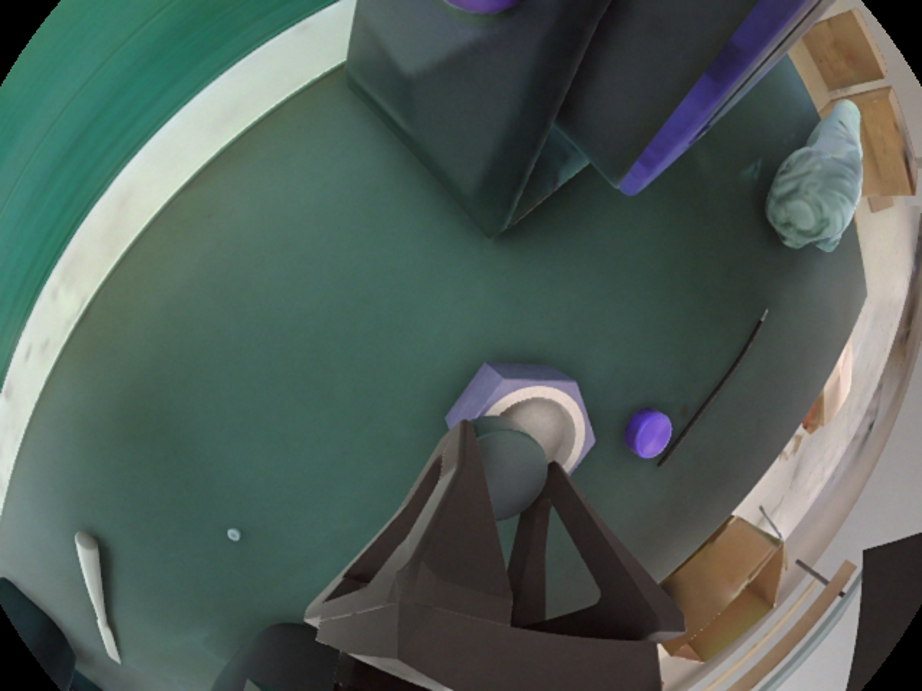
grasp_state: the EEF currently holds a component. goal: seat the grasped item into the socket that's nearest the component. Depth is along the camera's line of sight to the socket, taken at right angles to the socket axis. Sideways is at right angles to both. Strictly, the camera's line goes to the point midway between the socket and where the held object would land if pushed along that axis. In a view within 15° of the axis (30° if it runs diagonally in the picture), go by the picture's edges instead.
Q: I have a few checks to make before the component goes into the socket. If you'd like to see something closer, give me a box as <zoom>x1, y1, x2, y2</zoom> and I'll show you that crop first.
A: <zoom>300, 350, 620, 670</zoom>
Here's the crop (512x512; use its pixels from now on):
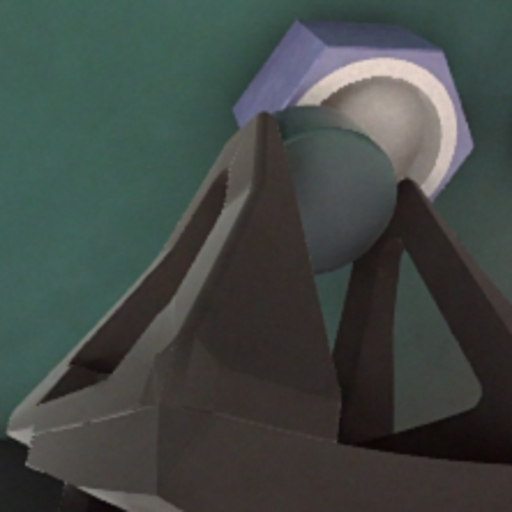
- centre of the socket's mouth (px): (371, 151)
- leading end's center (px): (300, 178)
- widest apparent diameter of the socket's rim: 158 px
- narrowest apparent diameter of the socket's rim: 129 px
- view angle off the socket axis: 34°
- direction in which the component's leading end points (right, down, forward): [-0.20, -0.16, 0.97]
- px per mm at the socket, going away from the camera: 3.3
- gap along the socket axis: 1.1 mm
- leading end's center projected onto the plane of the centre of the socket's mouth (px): (299, 176)
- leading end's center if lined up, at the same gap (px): (372, 153)
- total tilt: 1°
